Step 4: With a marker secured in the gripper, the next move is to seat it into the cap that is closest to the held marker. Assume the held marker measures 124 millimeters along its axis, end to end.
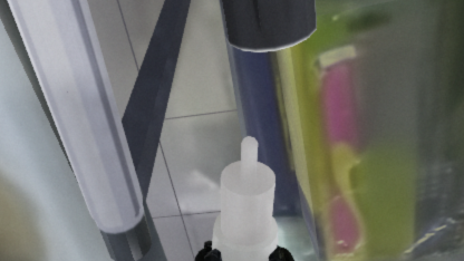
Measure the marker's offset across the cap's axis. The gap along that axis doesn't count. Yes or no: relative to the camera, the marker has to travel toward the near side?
No

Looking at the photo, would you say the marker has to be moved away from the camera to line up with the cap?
Yes

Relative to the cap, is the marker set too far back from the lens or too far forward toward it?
Too far forward toward the lens, 2.4 mm.

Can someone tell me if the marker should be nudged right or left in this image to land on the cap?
It should be nudged right.

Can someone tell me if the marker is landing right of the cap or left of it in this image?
It's landing left of it.

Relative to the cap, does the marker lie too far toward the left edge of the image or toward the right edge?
It lies too far toward the left edge.

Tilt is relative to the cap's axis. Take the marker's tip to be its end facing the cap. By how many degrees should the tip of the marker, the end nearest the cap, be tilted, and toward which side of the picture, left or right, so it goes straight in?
10° to the left

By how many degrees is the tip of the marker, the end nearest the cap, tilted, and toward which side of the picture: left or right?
10° to the right
